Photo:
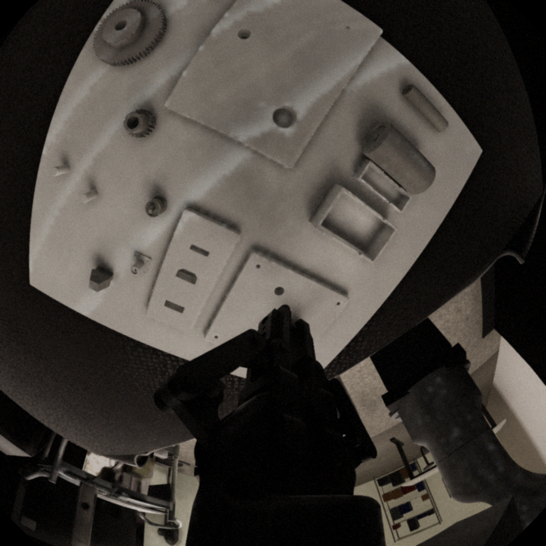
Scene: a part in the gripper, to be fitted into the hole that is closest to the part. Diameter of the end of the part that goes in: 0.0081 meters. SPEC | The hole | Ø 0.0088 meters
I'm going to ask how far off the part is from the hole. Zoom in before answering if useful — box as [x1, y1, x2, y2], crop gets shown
[240, 260, 340, 360]
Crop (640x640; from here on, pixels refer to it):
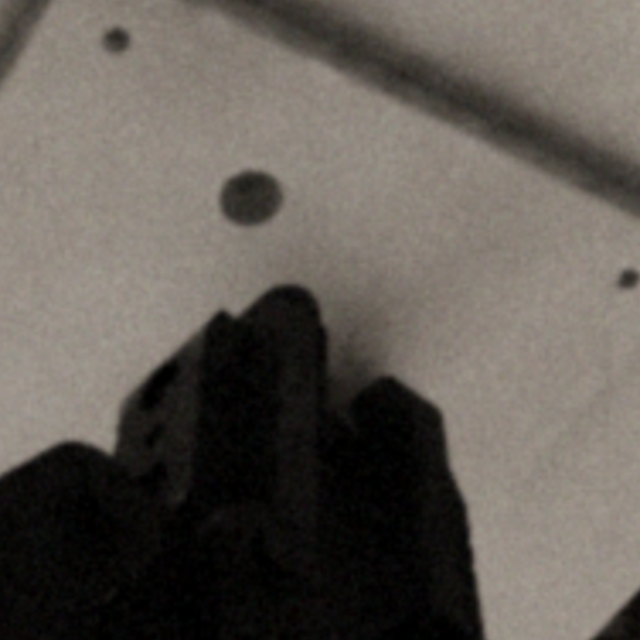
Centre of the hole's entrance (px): (251, 198)
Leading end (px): (286, 310)
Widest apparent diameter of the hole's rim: 63 px
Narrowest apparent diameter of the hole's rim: 52 px
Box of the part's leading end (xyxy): [253, 282, 318, 337]
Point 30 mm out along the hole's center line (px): (282, 327)
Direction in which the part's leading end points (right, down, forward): [0.00, -0.41, 0.91]
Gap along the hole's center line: 29.8 mm
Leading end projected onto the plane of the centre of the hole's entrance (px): (254, 184)
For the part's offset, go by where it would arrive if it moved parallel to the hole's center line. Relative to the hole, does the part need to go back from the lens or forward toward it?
Back from the lens, 2.2 mm.
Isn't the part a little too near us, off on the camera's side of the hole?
Yes
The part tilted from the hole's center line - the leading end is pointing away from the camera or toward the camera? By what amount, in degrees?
Away, 5°
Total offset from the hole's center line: 2.4 mm
